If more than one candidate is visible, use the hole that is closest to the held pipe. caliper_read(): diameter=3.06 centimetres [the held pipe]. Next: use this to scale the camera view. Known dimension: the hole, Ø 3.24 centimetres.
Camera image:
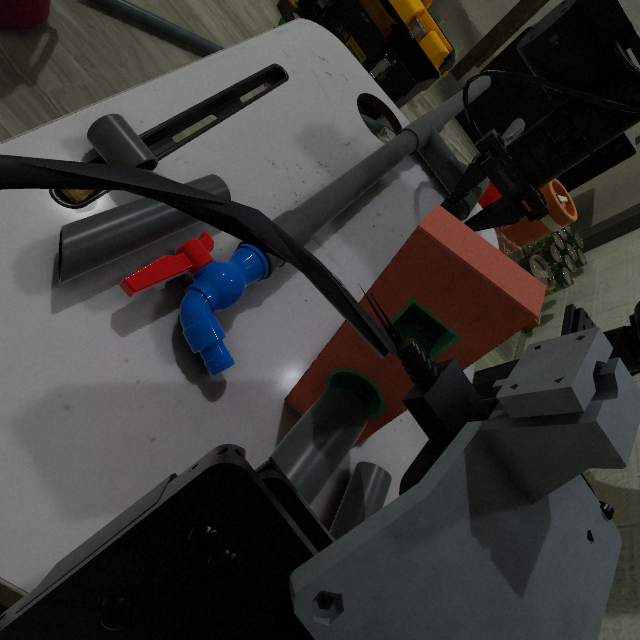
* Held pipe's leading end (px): (344, 409)
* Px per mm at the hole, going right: 1.8
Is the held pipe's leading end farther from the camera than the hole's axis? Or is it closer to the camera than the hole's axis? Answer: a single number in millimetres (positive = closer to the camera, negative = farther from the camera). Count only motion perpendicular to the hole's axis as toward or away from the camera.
-5.9
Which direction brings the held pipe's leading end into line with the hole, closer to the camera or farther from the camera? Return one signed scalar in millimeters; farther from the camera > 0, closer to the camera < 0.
-5.9
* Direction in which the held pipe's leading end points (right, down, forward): [0.52, -0.46, 0.72]
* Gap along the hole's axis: 8.3 mm
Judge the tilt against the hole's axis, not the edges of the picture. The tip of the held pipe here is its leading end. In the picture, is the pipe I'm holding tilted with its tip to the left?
No
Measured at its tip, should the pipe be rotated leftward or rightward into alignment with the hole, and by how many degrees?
Leftward, 3°
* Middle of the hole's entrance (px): (354, 393)
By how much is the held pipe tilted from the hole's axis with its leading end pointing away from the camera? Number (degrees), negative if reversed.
+6
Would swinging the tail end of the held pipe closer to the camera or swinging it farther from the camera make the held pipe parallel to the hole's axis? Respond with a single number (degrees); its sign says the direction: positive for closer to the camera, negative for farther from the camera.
-6
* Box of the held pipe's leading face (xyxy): [322, 387, 368, 430]
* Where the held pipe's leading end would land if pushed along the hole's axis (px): (351, 399)
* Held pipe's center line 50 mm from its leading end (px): (294, 473)
